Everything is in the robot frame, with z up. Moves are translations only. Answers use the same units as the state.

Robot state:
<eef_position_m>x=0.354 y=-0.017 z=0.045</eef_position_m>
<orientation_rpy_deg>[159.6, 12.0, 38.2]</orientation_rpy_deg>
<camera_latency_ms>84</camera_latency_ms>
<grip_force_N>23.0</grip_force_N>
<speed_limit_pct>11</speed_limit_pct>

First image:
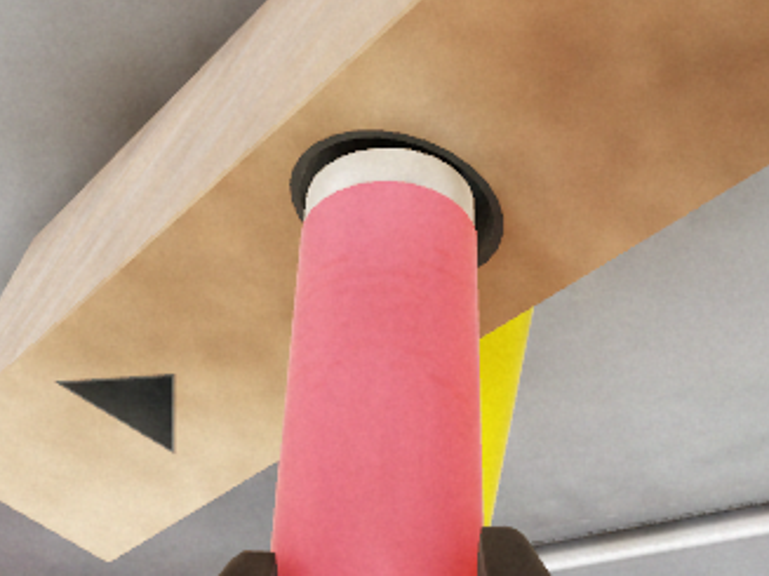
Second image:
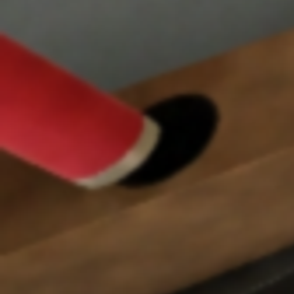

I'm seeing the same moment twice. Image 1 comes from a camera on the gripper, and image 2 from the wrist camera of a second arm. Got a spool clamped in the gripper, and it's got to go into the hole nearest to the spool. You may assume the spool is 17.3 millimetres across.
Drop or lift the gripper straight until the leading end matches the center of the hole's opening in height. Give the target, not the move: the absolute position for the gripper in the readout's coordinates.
x=0.354 y=-0.017 z=0.040
